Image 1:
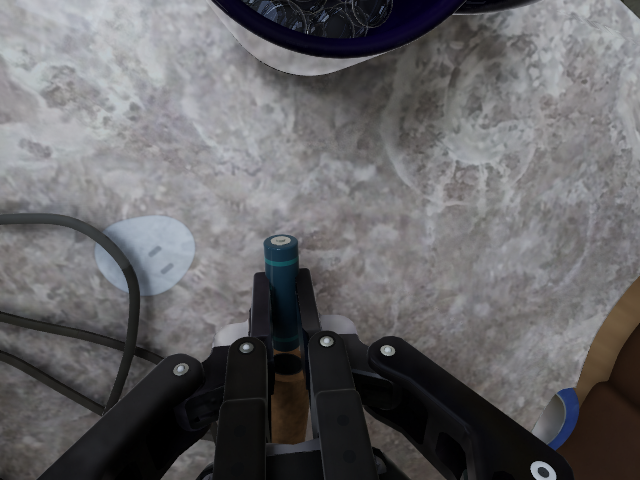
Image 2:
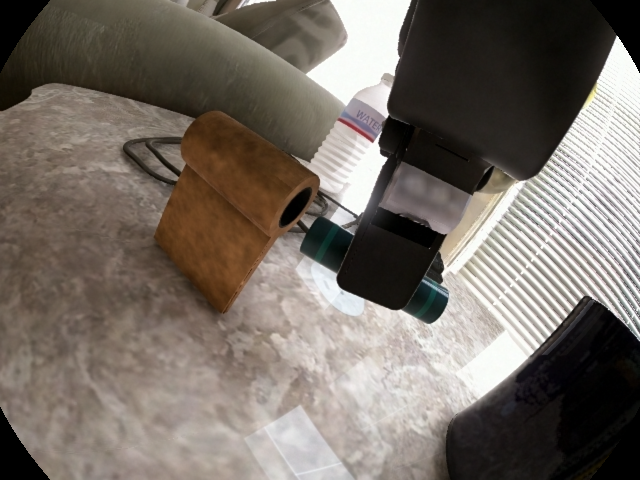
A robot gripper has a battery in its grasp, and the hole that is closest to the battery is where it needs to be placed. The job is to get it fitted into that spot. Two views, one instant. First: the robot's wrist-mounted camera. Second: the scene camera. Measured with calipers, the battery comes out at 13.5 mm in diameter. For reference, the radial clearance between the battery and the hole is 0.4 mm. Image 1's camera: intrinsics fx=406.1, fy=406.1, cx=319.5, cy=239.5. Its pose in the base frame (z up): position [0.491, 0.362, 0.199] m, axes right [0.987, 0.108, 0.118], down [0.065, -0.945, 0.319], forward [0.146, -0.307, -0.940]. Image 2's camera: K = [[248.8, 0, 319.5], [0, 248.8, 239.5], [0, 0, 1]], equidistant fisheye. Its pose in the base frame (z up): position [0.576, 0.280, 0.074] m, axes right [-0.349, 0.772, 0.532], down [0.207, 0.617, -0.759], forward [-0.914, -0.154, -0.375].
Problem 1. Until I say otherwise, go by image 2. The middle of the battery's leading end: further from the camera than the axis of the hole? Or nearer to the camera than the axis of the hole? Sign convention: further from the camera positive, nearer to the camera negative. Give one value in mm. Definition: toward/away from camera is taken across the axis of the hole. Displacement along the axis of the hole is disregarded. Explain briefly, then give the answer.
Image 2: leading end at (308, 232), hole at (295, 207)
Image 1: leading end at (286, 342), hole at (285, 363)
Let g be the gap along the axis, d the offset away from image 2's camera, and s the offset downward in image 2
s ≈ 3.7 mm
In image 2 it looks 8.0 mm out along the axis: 0.95 g + 0.31 d - 0.01 s = 8.0
In image 1 it looks -0.8 mm across the axis (right is positive): -0.96 d + 0.27 s = -0.8
Solving: g = 7.8 mm, d = 1.9 mm
So: 1.9
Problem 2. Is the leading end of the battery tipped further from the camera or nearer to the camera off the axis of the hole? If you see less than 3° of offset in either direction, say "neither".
nearer
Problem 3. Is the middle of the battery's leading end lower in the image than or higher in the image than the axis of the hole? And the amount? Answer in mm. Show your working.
Leading end at (308, 232), hole at (295, 207)
Gap along the axis ≈ 7.9 mm
Pushed straight in, it lands at (290, 218)
Its miss has a component of 11.5 px toward the bottom of the picture
Scale that way ≈ 3.13 px/mm
Offset = 11.5 / 3.13 = 3.7 mm
So: lower, 3.7 mm
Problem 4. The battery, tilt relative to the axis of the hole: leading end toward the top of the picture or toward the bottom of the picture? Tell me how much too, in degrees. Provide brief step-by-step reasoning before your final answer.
Leading end at (308, 232)
50 mm back along its center line: (438, 307)
If it were straight, that would be at (429, 329)
The difference has a component of 23.1 px toward the top of the picture
At about 3.06 px/mm, that's 23.1 / 3.06 = 7.5 mm
Its rear end leans asin(7.5 / 50) = 9° that way, so its leading end points toward the bottom of the picture
So: down, 9°
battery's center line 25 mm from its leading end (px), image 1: (283, 294)
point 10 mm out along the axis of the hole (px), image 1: (287, 343)
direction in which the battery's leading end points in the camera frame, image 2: [-0.86, -0.50, 0.08]
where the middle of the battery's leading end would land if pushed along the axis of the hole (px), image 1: (284, 358)
